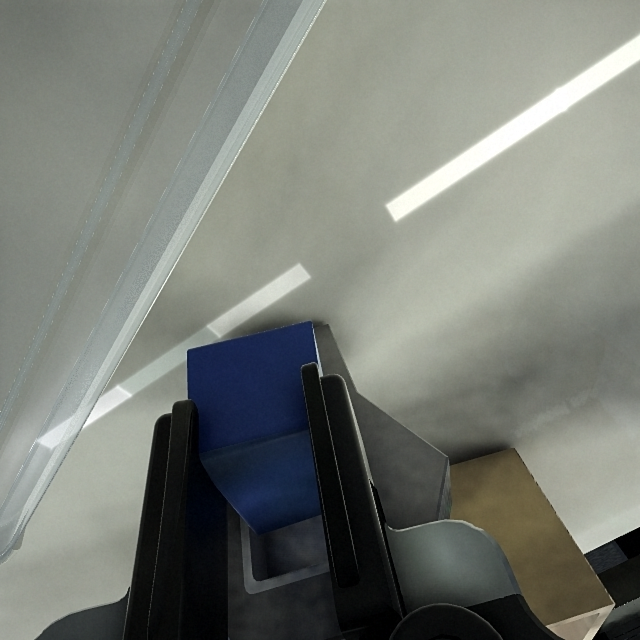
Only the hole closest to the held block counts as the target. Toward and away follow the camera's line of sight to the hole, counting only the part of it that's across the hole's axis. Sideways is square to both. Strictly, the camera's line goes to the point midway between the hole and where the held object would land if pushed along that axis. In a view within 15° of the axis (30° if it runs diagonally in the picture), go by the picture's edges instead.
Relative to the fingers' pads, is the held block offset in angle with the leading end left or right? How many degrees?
Right, 3°
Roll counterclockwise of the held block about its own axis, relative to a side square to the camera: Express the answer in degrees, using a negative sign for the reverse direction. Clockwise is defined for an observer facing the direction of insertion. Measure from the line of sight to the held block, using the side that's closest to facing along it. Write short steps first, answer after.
Across its leading end, its midline runs from (249, 483) to (343, 454)
Square to the camera, that would run from (251, 492) to (339, 446)
So it's rolled about 12° clockwise
=> -12
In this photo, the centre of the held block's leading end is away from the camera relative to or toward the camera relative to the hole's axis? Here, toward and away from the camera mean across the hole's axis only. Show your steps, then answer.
Leading end at (296, 469), hole at (305, 497)
Gap along the axis ≈ 2.9 mm
Pushed straight in, it lands at (299, 476)
Its miss has a component of 21.4 px away from the camera
Scale that way ≈ 4.25 px/mm
Offset = 21.4 / 4.25 = 5.0 mm
=> Away
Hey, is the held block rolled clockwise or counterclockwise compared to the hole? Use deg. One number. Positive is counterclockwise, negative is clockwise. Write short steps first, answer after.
Across its leading end, its midline runs from (249, 483) to (343, 454)
Matched to the hole, that would run from (249, 483) to (343, 455)
So it's rolled about 1° counterclockwise
=> 1
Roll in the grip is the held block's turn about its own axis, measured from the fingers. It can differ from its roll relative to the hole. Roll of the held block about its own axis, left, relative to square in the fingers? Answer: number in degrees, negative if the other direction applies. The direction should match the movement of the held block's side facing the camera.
-4
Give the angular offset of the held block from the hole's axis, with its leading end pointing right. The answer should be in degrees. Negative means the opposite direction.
1
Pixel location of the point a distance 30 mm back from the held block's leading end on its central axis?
(251, 373)
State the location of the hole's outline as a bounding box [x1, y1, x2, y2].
[243, 429, 370, 578]
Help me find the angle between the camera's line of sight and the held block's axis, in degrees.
35°
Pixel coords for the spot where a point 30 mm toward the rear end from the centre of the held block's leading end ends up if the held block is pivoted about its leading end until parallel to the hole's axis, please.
(254, 373)
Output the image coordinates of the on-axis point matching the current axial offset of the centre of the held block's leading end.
(302, 490)
